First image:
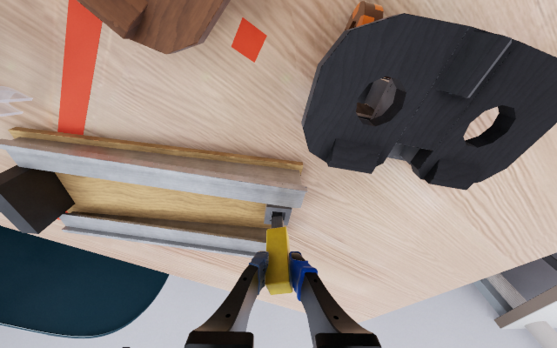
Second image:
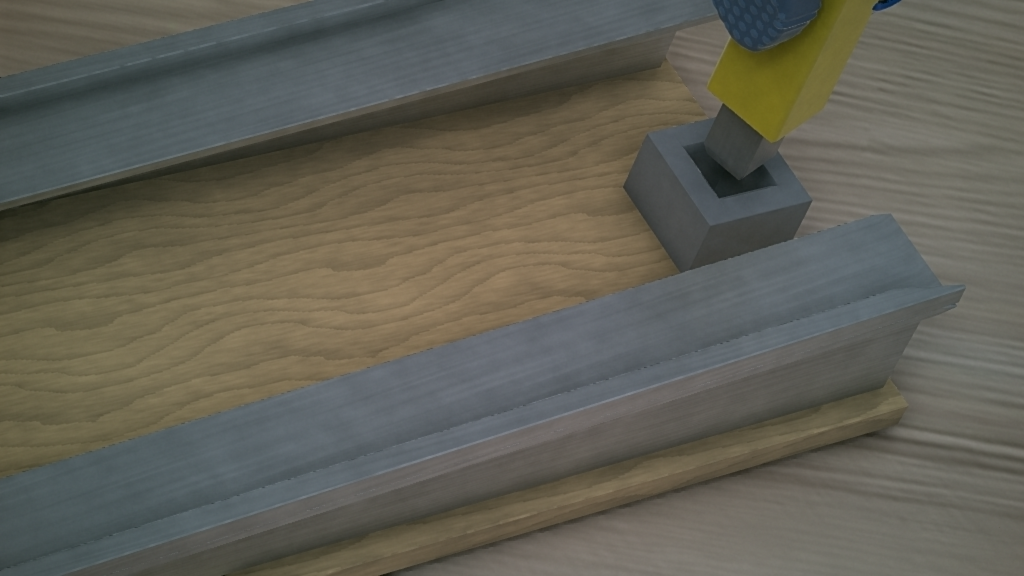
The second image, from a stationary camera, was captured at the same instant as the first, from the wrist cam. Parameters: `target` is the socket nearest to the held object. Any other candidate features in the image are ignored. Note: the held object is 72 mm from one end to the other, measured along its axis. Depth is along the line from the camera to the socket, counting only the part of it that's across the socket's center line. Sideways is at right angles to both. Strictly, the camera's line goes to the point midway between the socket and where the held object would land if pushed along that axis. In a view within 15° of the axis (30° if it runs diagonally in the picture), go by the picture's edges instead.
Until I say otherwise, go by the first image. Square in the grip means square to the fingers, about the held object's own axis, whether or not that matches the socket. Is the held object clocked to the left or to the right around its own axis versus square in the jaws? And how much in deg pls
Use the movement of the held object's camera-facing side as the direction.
14° left

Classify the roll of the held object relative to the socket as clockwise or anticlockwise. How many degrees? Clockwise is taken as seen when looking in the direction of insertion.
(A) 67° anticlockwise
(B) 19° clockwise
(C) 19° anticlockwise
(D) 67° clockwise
C

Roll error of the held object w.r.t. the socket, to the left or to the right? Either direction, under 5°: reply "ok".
left
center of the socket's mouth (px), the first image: [277, 216]
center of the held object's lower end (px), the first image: [277, 219]
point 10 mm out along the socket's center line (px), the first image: [277, 224]
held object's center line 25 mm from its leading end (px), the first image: [278, 238]
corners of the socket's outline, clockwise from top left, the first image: [271, 211], [285, 212], [283, 221], [270, 220]
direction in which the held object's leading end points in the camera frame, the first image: [-0.02, -0.59, 0.81]
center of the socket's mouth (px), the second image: [730, 166]
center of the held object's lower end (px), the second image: [735, 157]
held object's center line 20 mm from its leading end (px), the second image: [765, 95]
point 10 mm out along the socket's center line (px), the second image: [745, 135]
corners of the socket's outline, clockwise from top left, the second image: [685, 147], [740, 134], [775, 184], [719, 197]
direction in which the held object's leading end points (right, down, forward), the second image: [-0.28, 0.64, 0.71]
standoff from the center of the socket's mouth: 0.0028 m
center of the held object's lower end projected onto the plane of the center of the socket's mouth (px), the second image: [731, 166]
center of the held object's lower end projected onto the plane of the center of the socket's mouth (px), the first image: [277, 217]
